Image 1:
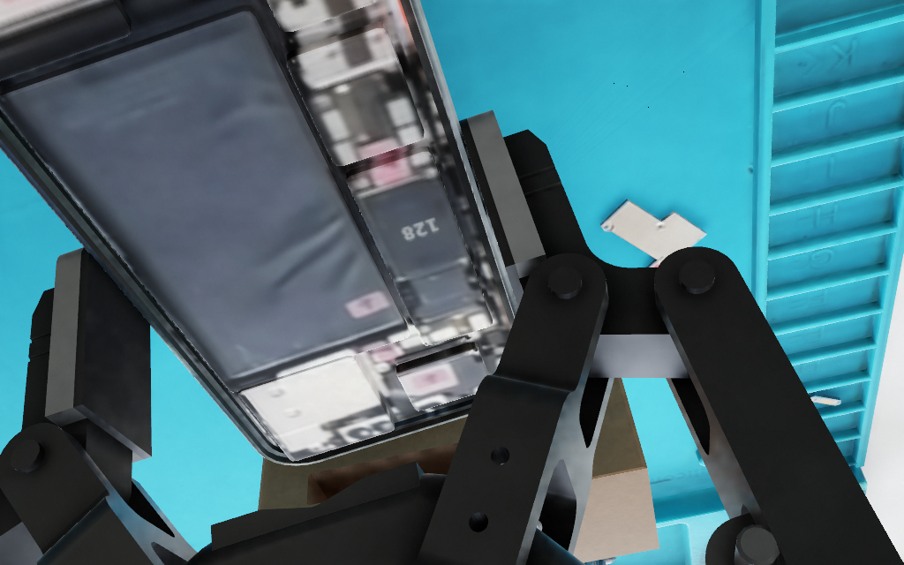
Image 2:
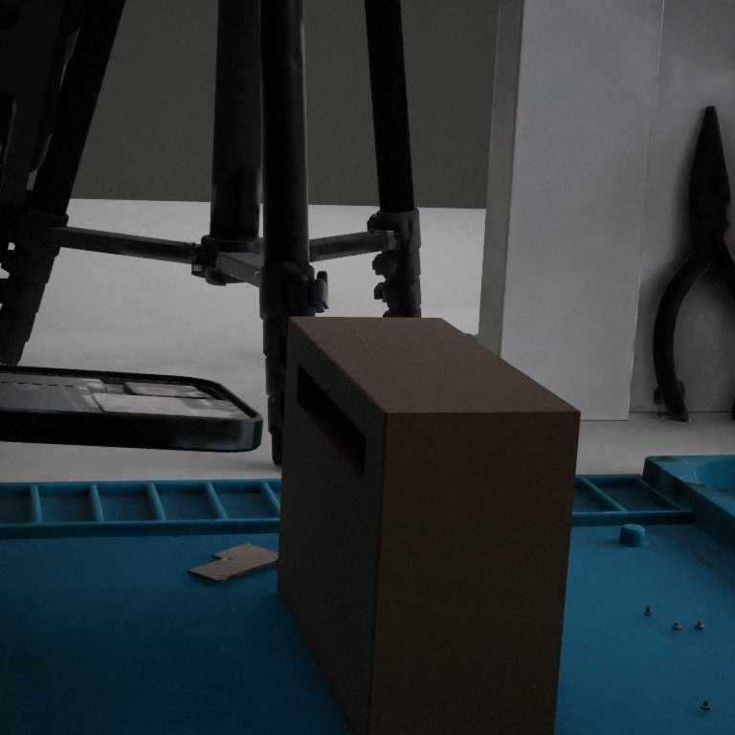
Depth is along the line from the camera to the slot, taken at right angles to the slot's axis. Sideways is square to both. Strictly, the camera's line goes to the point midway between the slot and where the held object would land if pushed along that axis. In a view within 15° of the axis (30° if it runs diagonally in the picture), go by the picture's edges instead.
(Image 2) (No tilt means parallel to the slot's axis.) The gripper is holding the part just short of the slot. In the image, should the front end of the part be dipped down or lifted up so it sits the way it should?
up
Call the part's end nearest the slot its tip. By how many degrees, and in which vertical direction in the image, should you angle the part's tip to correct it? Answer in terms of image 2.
4° up
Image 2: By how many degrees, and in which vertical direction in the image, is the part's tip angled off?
4° down
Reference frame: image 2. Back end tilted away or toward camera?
toward
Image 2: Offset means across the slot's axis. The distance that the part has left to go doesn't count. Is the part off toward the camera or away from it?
toward
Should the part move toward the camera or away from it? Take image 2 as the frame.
away
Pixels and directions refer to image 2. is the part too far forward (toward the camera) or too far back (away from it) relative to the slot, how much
too far forward, 2 mm
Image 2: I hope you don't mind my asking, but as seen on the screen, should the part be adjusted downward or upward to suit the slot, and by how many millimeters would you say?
Downward, 1 mm
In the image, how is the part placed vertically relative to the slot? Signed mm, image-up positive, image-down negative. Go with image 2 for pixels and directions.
+1 mm
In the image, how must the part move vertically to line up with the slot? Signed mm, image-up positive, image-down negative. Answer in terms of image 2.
-1 mm
